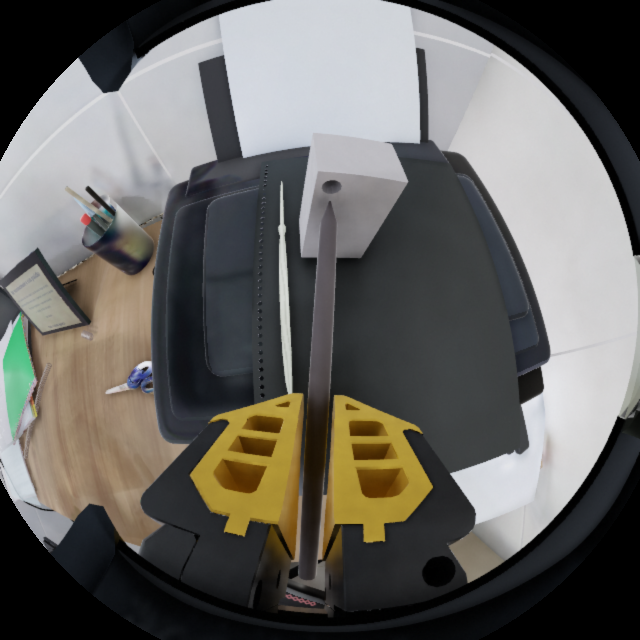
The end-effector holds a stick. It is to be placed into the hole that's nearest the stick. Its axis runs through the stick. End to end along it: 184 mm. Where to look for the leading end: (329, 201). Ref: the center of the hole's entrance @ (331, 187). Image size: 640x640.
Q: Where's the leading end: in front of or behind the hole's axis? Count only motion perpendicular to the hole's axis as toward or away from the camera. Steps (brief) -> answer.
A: Leading end at (329, 201), hole at (331, 187)
Gap along the axis ≈ 1.6 mm
Pushed straight in, it lands at (329, 198)
Its miss has a component of 11.3 px away from the viewer
Scale that way ≈ 1.33 px/mm
Offset = 11.3 / 1.33 = 8.5 mm
Answer: behind

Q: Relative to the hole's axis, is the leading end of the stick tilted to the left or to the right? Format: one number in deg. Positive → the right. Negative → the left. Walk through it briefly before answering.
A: Leading end at (329, 201)
50 mm back along its center line: (324, 290)
If it were straight, that would be at (341, 291)
The difference has a component of 16.4 px to the left
At about 2.38 px/mm, that's 16.4 / 2.38 = 6.9 mm
Its back end leans asin(6.9 / 50) = 8° that way, so its leading end points to the right
Answer: 8

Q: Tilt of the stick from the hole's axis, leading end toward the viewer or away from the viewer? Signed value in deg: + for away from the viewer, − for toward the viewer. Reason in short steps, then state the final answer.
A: Leading end at (329, 201)
50 mm back along its center line: (324, 290)
If it were straight, that would be at (341, 291)
The difference has a component of 0.9 px toward the viewer
At about 0.85 px/mm, that's 0.9 / 0.85 = 1.1 mm
Its back end leans asin(1.1 / 50) = 1° that way, so its leading end points away from the viewer
Answer: 1
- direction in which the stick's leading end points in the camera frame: [0.06, -0.97, 0.25]
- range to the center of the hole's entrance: 12.5 cm
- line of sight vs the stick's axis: 48 deg
